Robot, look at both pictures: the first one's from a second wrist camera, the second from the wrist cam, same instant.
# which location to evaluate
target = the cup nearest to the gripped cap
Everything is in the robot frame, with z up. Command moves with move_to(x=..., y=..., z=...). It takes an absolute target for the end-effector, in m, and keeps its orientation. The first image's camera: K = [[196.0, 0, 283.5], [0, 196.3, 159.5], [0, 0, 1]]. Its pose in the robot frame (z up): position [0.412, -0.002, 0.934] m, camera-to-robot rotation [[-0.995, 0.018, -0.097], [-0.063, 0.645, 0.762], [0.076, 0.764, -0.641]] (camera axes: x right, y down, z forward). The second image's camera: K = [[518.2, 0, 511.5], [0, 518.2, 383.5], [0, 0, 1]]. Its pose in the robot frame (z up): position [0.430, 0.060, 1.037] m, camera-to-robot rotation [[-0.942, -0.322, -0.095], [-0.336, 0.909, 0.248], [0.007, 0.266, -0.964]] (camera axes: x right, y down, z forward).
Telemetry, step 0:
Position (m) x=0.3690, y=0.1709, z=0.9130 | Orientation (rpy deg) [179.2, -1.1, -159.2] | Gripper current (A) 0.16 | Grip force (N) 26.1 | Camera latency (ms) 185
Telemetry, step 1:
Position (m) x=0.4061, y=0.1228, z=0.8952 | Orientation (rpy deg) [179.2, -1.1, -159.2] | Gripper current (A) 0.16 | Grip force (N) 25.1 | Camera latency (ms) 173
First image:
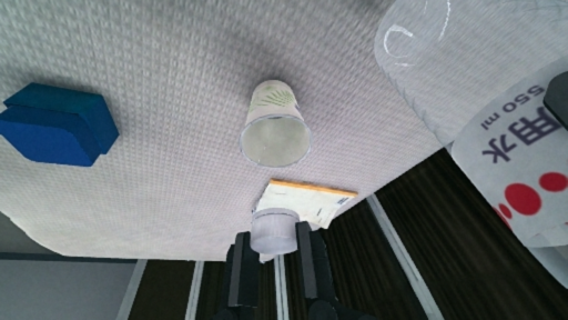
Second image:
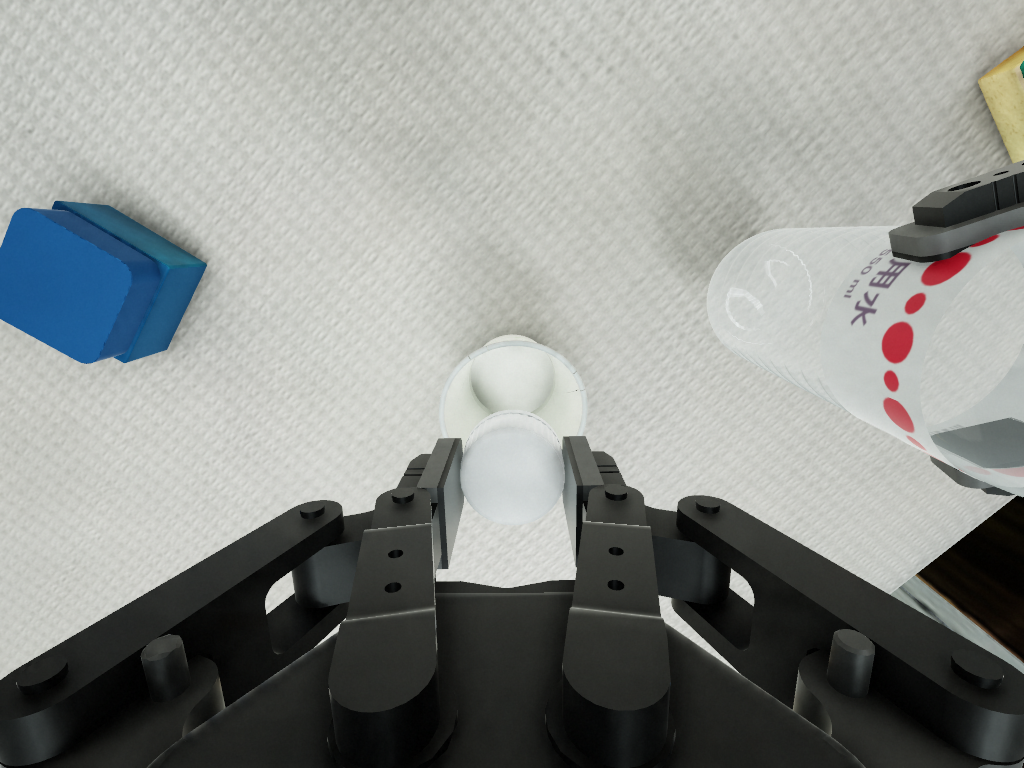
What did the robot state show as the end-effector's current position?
x=0.4061, y=0.1228, z=0.8952
